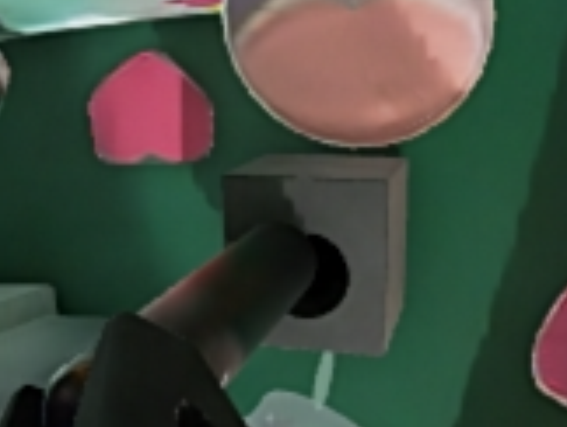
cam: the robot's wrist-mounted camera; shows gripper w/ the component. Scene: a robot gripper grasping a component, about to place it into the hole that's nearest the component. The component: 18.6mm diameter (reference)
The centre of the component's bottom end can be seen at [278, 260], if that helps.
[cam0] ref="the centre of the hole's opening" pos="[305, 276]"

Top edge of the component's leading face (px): [280, 220]
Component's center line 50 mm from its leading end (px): [214, 320]
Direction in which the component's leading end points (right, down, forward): [0.35, -0.28, 0.89]
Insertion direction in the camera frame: [0.35, -0.29, 0.89]
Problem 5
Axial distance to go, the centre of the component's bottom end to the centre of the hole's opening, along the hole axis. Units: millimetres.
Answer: Can't tell exactly at this size: probably 0 to 6 mm. A closer look would settle it.
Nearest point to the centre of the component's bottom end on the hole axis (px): [304, 277]
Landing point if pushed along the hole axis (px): [279, 258]
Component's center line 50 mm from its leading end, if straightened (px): [214, 321]
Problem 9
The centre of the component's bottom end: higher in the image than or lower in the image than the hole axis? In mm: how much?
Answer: Higher, 3.5 mm
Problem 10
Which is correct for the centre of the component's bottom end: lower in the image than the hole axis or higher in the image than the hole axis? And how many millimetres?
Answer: Higher, 3.5 mm
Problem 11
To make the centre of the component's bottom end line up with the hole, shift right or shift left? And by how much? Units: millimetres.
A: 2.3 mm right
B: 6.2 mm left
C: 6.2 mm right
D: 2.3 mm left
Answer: C
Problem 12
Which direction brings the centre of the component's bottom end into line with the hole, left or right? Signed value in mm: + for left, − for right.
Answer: -6.2
